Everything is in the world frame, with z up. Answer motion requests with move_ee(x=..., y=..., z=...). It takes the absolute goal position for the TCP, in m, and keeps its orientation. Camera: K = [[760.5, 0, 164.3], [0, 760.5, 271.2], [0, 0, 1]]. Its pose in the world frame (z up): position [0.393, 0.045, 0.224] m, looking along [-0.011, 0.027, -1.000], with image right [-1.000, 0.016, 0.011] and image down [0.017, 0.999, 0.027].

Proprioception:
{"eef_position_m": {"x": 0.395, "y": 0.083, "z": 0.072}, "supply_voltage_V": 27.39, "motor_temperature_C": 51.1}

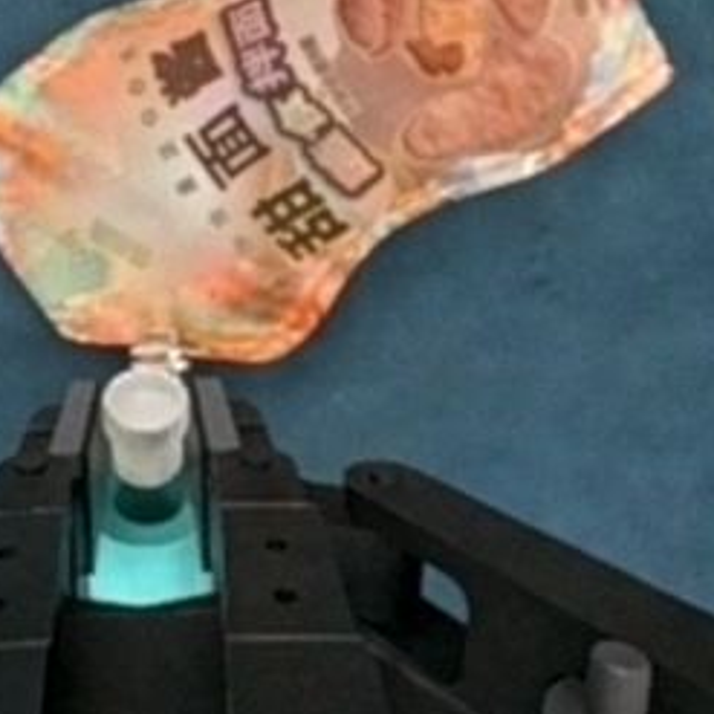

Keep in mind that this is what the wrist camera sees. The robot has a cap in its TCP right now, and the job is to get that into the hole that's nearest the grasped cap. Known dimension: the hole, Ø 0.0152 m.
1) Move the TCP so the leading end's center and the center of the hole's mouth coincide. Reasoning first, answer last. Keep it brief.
Now at {"x": 0.395, "y": 0.083, "z": 0.072}
Move by {"x": 0.000, "y": 0.009, "z": 0.000}
x: 0.395 + 0.000 = 0.395
y: 0.083 + 0.009 = 0.092
z: 0.072 + 0.000 = 0.072
Answer: move_ee(x=0.395, y=0.092, z=0.072)
